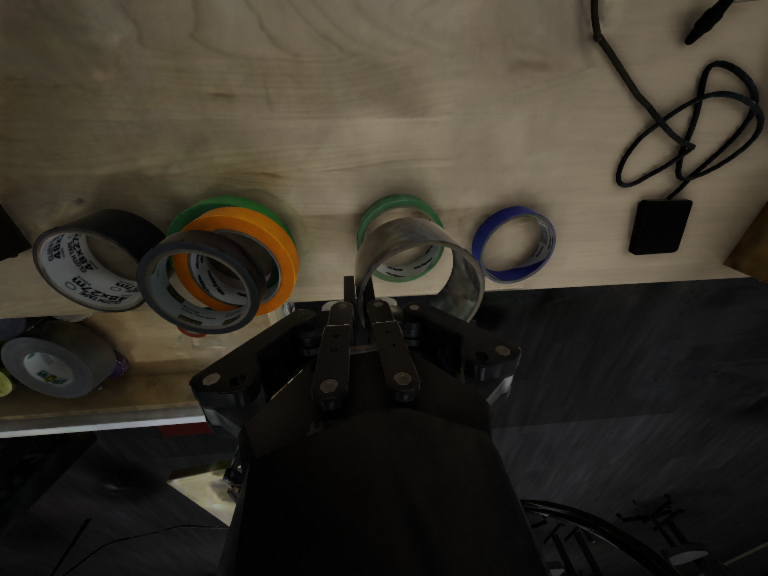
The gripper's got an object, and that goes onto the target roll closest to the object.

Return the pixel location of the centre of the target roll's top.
(401, 245)

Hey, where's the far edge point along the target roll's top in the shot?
(413, 281)

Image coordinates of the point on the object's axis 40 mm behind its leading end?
(417, 294)

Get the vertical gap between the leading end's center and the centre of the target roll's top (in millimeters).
74 mm

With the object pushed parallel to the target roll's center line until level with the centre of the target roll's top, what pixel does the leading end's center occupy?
(394, 232)

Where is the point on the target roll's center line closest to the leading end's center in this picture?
(414, 282)

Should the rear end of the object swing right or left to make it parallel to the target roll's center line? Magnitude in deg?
left, 3.9°

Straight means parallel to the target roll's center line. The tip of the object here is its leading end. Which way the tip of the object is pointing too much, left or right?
It points too much to the left.

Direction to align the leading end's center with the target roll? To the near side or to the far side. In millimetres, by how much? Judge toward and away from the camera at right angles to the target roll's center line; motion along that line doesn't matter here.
far side, 16 mm

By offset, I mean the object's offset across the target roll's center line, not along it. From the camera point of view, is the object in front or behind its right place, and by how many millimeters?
In front, 16 mm
